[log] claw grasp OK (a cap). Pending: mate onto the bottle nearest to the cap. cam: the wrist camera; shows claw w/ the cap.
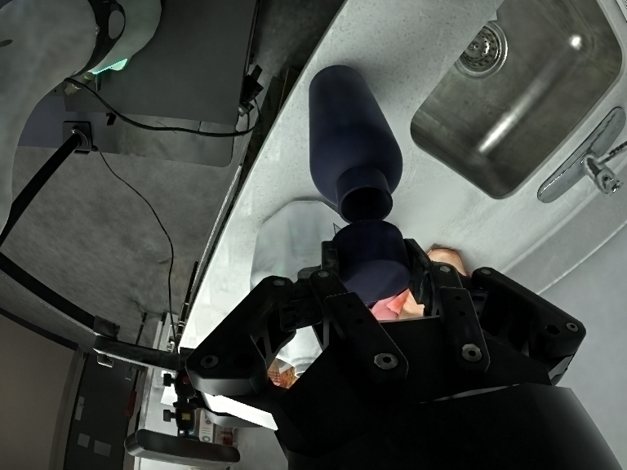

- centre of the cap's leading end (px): (366, 243)
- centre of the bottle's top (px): (365, 206)
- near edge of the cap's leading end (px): (361, 219)
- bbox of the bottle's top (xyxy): [338, 184, 392, 226]
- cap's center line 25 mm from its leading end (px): (372, 280)
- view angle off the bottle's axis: 43°
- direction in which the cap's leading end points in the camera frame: [-0.01, -0.75, 0.66]
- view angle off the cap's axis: 51°
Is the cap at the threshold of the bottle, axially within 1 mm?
no
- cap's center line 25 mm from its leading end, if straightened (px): (373, 279)
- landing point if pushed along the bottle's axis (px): (360, 207)
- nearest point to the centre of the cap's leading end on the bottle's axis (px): (372, 242)
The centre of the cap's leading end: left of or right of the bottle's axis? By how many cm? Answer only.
left, 0.36 cm
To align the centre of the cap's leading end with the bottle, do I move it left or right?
right
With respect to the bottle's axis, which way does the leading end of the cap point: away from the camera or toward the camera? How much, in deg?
toward, 1°
